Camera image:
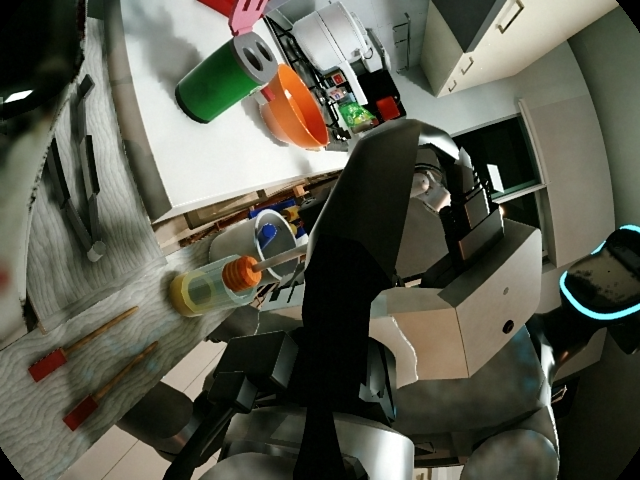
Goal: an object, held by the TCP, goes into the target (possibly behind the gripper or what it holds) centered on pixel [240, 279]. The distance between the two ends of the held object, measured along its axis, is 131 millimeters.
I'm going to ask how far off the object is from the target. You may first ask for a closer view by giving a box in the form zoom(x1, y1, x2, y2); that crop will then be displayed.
zoom(160, 200, 330, 370)
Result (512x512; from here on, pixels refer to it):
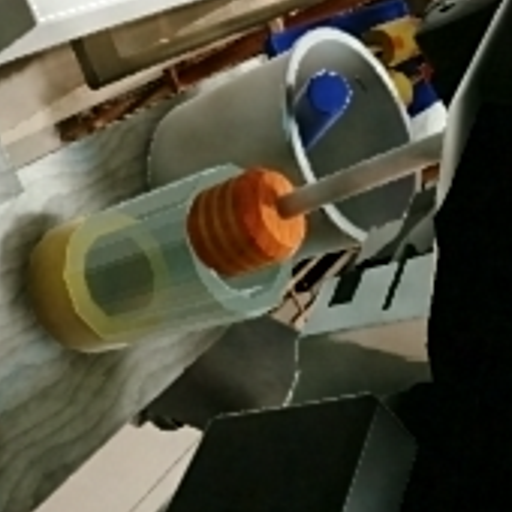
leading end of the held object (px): (211, 236)
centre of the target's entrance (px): (242, 239)
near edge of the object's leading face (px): (187, 243)
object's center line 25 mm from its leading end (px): (279, 209)
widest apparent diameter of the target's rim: 115 px
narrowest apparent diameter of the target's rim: 75 px
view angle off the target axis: 48.2°
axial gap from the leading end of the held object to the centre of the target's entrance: 2 mm
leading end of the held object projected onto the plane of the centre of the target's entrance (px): (207, 237)
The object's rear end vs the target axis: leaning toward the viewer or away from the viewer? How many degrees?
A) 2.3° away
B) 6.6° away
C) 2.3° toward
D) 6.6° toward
B
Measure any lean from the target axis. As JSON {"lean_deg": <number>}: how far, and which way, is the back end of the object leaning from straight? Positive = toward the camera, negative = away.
{"lean_deg": -6.6}
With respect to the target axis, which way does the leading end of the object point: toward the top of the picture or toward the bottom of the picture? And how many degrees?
3.1° down
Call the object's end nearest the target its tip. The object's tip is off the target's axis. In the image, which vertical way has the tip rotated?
Down
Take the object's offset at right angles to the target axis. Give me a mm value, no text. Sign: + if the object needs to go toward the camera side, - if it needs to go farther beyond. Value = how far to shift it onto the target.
-14
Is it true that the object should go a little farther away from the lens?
Yes
